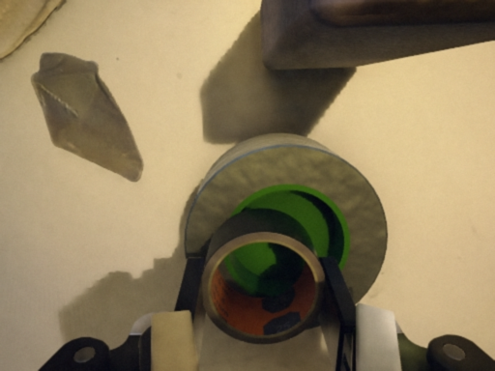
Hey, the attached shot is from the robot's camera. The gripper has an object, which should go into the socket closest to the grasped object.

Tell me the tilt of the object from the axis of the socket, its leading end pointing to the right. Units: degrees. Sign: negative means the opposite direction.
1

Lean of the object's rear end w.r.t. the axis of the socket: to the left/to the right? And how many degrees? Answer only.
Left, 1°

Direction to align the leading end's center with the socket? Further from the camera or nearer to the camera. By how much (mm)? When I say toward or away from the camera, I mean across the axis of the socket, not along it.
Nearer, 2.2 mm

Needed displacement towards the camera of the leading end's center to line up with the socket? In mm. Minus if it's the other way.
2.2

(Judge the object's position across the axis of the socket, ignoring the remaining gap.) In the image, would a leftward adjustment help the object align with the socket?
No

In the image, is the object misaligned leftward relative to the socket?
Yes
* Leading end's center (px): (261, 258)
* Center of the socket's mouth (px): (286, 246)
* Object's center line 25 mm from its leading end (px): (263, 290)
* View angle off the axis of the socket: 26°
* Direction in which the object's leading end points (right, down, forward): [0.00, -0.26, 0.96]
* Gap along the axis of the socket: 3.1 mm
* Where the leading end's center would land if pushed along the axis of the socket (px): (260, 255)
